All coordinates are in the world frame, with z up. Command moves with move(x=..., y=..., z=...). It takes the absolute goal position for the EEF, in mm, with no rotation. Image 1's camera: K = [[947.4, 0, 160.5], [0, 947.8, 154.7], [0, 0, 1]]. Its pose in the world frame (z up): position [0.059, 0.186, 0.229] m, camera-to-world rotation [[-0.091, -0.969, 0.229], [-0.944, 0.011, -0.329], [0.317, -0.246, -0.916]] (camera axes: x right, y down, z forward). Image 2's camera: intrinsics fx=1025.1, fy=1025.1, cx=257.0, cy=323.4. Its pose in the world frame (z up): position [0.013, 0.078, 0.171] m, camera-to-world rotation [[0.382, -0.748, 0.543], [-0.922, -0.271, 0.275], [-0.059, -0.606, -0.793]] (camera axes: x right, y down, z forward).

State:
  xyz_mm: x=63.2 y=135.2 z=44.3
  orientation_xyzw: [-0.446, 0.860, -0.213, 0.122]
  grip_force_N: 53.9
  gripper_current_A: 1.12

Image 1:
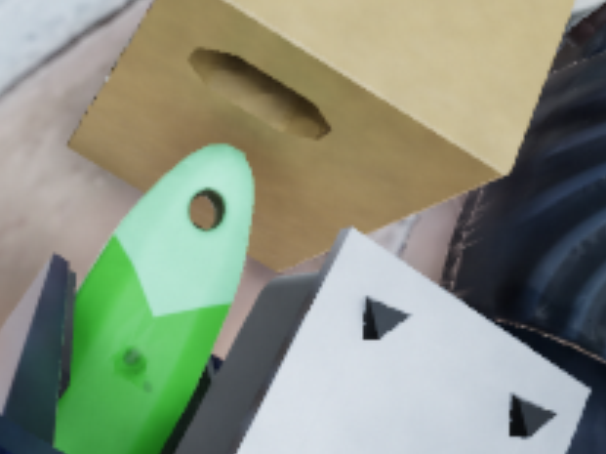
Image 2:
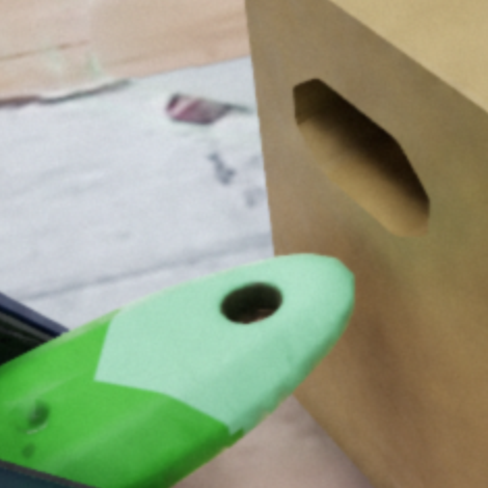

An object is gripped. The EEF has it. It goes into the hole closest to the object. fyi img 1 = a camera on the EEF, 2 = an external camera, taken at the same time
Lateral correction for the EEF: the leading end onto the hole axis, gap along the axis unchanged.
move(x=65.6, y=138.8, z=61.0)
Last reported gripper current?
1.12 A
